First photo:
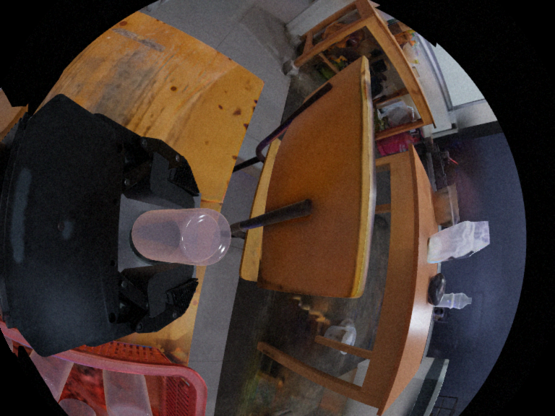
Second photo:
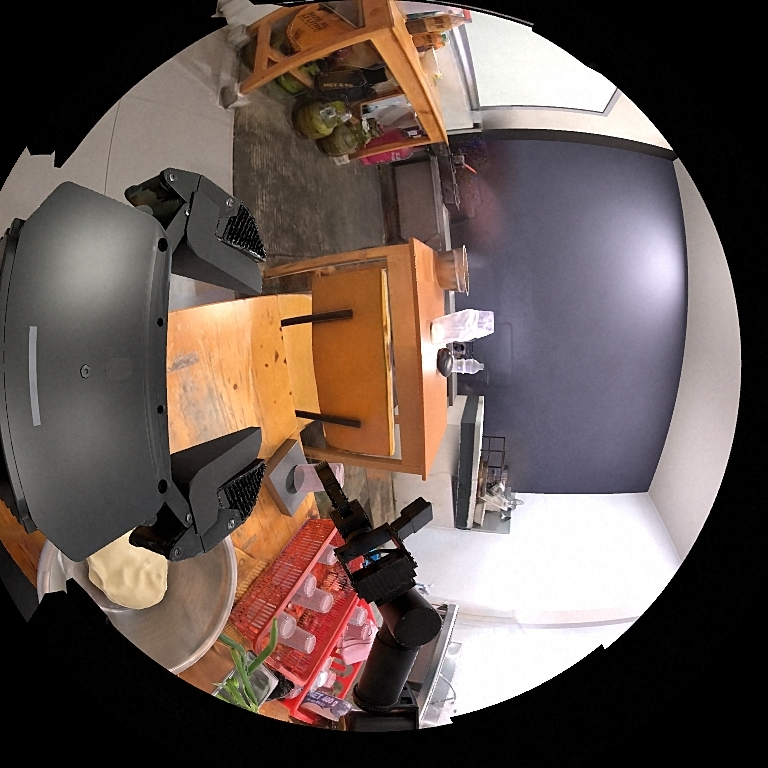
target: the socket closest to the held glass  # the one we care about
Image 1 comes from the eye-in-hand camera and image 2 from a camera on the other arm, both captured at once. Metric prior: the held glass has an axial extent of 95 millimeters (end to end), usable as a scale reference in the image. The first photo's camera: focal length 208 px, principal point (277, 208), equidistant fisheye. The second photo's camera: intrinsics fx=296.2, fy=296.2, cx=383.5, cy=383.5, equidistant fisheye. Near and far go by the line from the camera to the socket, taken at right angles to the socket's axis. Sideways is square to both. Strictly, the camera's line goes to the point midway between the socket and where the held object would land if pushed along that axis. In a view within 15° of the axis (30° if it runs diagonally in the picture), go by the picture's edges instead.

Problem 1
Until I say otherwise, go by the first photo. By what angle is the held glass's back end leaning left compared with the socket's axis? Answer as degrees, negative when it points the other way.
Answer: -19.1
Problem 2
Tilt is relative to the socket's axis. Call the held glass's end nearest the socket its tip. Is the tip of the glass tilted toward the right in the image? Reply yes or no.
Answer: no
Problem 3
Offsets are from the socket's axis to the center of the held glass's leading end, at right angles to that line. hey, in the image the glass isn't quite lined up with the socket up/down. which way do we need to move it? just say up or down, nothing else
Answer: down
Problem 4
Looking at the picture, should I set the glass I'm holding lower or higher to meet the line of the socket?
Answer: lower
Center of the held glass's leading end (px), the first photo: (157, 235)
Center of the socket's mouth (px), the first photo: (156, 240)
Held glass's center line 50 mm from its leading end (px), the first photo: (180, 236)
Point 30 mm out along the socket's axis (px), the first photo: (159, 241)
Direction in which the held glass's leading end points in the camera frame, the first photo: [-0.86, 0.07, 0.51]
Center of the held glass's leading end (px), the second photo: (299, 478)
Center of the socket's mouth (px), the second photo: (295, 479)
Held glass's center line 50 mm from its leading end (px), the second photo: (321, 477)
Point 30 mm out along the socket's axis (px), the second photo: (307, 482)
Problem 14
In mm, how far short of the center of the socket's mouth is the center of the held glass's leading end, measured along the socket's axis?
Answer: Can't tell exactly at this size: probably 0 to 19 mm. A closer look would help.
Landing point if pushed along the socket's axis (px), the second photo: (294, 477)
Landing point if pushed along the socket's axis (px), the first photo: (156, 235)
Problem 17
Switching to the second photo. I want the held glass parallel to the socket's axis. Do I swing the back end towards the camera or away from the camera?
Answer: Towards
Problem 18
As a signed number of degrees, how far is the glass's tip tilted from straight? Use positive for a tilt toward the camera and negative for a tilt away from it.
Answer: +11.4°
